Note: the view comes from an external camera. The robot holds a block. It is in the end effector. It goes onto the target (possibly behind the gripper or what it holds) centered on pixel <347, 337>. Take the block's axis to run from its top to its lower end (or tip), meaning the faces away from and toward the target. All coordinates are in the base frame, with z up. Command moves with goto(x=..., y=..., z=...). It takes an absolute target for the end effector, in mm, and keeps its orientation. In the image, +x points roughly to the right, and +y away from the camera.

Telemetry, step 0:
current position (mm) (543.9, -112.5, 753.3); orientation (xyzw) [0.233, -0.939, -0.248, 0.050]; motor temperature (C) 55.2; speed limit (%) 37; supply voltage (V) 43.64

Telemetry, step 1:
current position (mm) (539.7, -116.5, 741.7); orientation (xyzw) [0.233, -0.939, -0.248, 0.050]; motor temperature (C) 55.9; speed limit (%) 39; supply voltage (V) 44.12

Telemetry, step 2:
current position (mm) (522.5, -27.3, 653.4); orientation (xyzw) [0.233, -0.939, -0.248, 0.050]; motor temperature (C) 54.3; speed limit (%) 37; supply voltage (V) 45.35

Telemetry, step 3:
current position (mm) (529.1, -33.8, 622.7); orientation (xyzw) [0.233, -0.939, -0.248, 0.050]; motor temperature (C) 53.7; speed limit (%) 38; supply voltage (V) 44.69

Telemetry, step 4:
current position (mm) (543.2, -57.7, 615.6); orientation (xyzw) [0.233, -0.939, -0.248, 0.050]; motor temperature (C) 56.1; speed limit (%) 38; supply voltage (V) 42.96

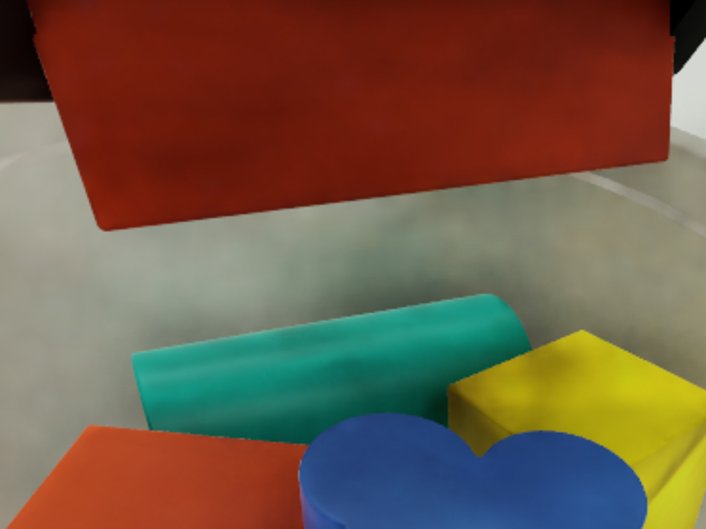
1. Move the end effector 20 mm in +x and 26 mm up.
goto(x=563.2, y=-57.7, z=641.6)
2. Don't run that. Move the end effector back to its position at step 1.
goto(x=539.7, y=-116.5, z=741.7)
